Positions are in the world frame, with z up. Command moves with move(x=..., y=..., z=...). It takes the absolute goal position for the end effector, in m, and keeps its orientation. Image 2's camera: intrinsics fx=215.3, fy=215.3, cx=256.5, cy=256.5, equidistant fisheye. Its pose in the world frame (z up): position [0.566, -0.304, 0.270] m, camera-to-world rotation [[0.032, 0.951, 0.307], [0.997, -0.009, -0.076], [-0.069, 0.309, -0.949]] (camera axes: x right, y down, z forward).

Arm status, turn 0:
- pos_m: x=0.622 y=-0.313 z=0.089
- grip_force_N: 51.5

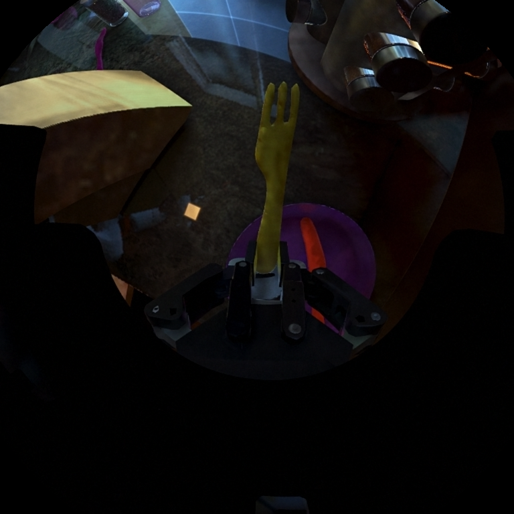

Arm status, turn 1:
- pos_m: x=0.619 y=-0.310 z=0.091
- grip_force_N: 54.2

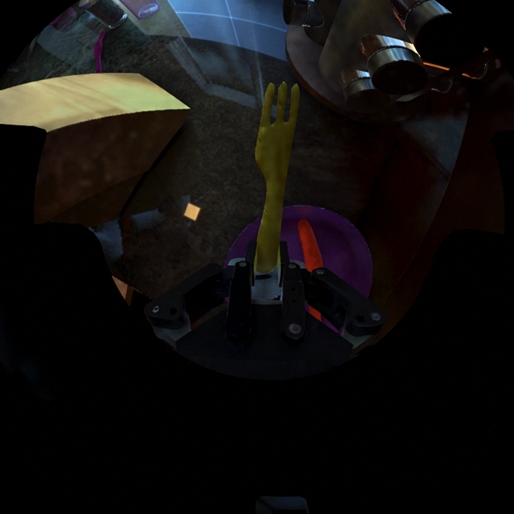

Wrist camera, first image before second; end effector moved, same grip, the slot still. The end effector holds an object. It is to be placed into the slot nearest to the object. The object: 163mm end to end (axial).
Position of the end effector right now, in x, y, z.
x=0.619 y=-0.310 z=0.091
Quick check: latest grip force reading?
54.2 N
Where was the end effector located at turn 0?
x=0.622 y=-0.313 z=0.089
